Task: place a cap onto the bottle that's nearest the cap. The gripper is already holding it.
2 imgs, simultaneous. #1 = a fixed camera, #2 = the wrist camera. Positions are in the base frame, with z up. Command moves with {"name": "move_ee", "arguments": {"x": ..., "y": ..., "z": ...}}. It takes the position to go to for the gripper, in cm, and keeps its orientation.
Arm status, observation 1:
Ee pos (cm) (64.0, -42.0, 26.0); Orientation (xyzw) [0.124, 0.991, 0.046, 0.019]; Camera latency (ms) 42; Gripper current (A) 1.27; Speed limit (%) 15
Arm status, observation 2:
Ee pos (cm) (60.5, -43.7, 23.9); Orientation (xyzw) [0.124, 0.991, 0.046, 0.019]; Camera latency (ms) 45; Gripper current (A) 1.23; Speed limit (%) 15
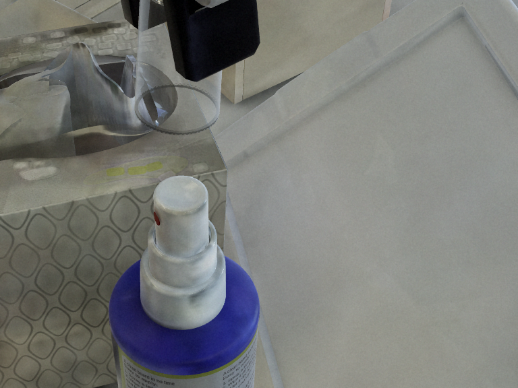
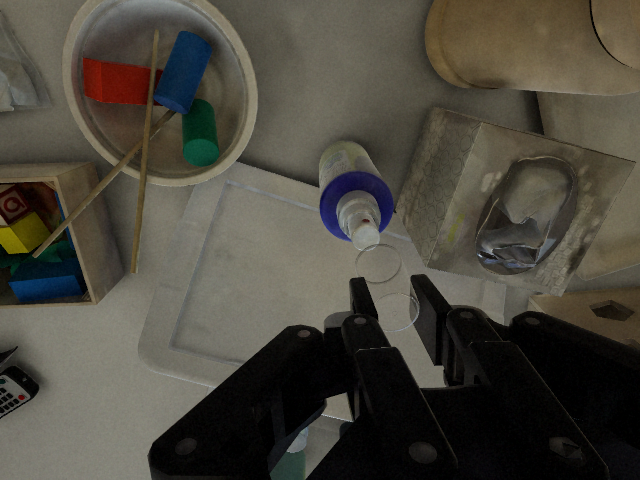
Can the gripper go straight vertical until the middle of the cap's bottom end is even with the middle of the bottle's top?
{"name": "move_ee", "arguments": {"x": 60.5, "y": -43.7, "z": 20.9}}
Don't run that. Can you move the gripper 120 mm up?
{"name": "move_ee", "arguments": {"x": 60.5, "y": -43.7, "z": 35.9}}
